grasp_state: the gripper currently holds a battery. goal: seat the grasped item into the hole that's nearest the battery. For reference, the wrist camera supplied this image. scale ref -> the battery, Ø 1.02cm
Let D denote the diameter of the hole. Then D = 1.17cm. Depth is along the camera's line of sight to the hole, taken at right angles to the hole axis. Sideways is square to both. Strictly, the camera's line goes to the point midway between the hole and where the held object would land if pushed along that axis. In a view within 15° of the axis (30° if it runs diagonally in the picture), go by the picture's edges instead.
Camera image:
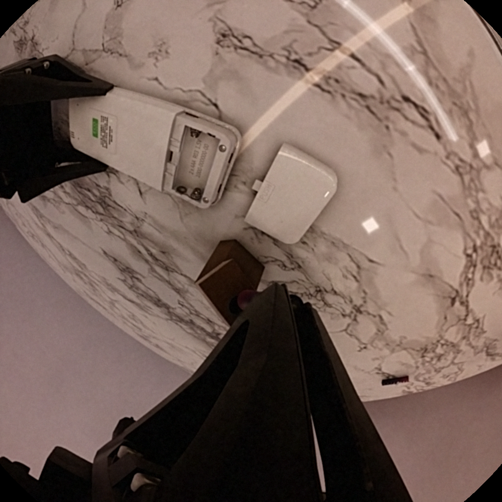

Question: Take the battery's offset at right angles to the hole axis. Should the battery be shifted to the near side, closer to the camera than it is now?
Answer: No
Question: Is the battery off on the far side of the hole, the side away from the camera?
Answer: No
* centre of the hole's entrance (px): [239, 306]
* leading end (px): [246, 300]
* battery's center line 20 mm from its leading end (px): [262, 303]
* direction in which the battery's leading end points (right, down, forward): [-0.35, 0.12, 0.93]
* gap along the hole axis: 17 mm
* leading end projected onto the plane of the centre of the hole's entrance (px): [237, 297]
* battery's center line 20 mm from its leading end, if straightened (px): [262, 303]
